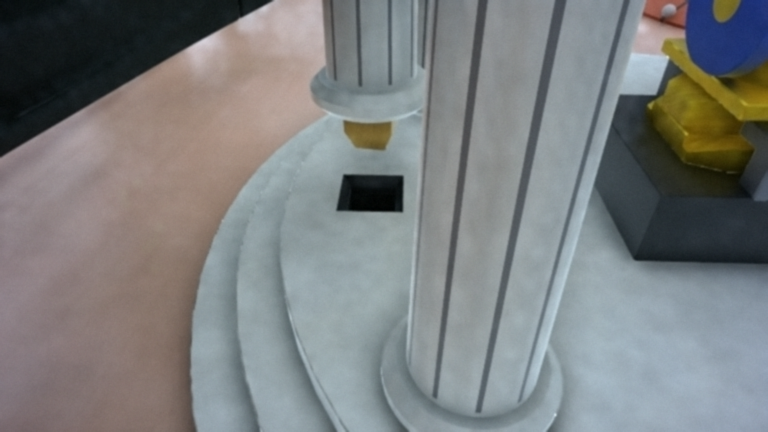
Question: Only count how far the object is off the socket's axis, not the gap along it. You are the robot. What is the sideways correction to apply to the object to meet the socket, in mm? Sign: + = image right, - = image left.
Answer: -1 mm
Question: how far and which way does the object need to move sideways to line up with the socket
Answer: 1 mm left
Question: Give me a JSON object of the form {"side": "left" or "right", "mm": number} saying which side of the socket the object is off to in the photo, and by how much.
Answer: {"side": "right", "mm": 1}
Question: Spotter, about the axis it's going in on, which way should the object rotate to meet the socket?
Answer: Counterclockwise
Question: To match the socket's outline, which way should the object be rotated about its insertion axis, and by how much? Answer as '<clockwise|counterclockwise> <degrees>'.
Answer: counterclockwise 9
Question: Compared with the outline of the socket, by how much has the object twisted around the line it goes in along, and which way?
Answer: Clockwise, 9°.
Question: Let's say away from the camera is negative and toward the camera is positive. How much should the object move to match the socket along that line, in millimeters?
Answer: +6 mm
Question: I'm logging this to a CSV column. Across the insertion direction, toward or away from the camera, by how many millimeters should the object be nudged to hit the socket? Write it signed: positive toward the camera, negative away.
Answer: 6
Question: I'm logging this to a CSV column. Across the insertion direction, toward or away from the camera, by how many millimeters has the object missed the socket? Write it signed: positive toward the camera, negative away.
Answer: -6
